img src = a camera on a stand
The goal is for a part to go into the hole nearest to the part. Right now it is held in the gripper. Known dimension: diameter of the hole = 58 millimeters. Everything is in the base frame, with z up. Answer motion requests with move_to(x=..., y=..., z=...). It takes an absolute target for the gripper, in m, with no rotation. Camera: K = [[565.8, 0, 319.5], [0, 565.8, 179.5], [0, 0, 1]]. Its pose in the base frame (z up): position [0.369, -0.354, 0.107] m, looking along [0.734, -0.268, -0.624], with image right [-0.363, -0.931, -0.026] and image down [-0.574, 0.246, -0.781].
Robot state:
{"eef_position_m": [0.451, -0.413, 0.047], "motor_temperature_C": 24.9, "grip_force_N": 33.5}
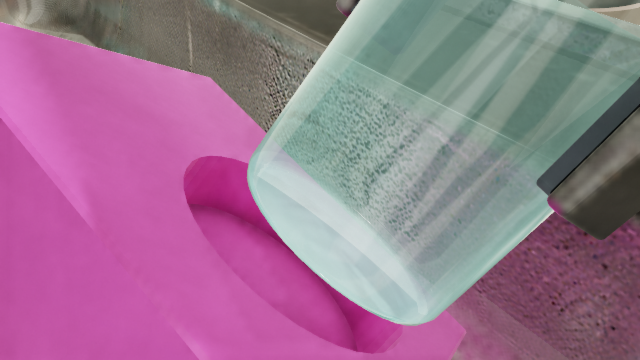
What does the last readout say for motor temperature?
24.9 C
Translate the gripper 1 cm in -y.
move_to(x=0.451, y=-0.423, z=0.047)
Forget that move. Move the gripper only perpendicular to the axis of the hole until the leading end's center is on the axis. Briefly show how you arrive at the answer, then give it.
Now at [0.451, -0.413, 0.047]
Move by [0.003, 0.003, 0.003]
x: 0.451 + 0.003 = 0.454
y: -0.413 + 0.003 = -0.410
z: 0.047 + 0.003 = 0.050
Answer: move_to(x=0.454, y=-0.410, z=0.050)
